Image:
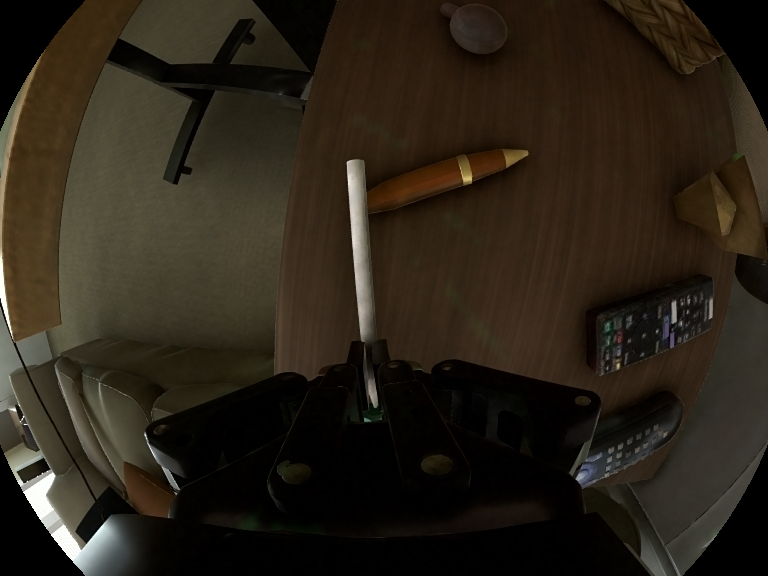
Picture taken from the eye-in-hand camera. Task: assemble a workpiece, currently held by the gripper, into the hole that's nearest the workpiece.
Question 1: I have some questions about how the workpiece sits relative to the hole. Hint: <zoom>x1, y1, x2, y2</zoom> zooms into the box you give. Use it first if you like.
<zoom>320, 350, 420, 450</zoom>
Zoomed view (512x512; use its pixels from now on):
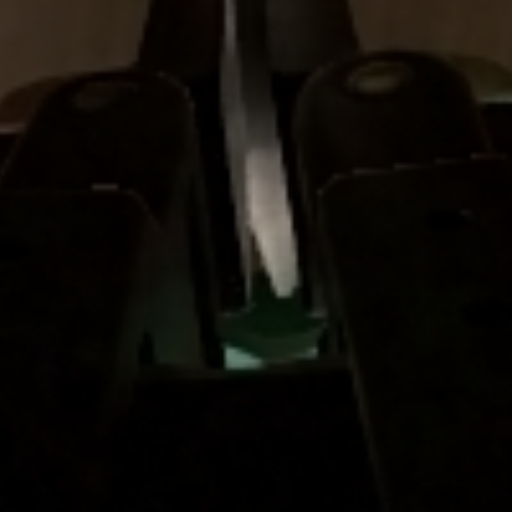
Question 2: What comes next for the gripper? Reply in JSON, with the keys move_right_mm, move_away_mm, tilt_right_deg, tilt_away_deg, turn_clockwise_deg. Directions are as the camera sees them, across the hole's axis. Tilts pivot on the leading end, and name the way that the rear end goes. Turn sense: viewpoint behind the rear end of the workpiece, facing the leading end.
{"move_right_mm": -0.5, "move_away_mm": -2.0, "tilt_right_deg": 0, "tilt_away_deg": -2, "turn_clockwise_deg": 0}
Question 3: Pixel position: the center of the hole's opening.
(282, 309)
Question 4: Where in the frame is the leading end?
(284, 290)
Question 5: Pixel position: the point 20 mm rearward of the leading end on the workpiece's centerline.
(268, 126)
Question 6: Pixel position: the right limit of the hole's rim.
(331, 305)
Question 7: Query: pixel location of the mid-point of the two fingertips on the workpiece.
(261, 40)
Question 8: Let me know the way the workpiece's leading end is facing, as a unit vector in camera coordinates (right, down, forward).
[0.07, 0.99, 0.13]
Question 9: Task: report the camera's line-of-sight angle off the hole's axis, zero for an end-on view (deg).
57
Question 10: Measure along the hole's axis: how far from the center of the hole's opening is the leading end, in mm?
1 mm
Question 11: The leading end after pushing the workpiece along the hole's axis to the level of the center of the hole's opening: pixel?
(285, 299)
